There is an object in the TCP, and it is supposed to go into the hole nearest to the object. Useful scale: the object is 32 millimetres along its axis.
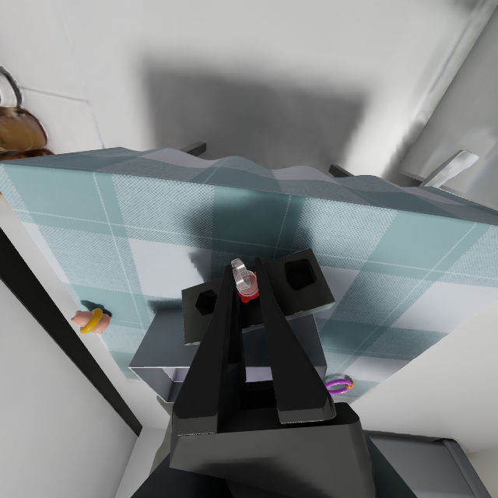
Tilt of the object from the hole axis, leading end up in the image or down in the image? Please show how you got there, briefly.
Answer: Leading end at (250, 287)
30 mm back along its center line: (236, 268)
If it were straight, that would be at (238, 275)
The difference has a component of 7.9 px up in the image
At about 1.57 px/mm, that's 7.9 / 1.57 = 5.0 mm
Its tail end leans asin(5.0 / 30) = 10° that way, so its leading end points down in the image
Answer: down
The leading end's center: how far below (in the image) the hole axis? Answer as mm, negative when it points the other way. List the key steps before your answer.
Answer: Leading end at (250, 287), hole at (251, 288)
Gap along the axis ≈ 3.3 mm
Pushed straight in, it lands at (251, 288)
Its miss has a component of 0.0 px up in the image
Scale that way ≈ 1.31 px/mm
Offset = 0.0 / 1.31 = 0.0 mm
Answer: 0.0
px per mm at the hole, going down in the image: 1.3
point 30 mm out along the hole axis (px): (239, 277)
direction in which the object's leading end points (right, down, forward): [0.31, 0.55, 0.78]
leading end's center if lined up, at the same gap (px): (250, 287)
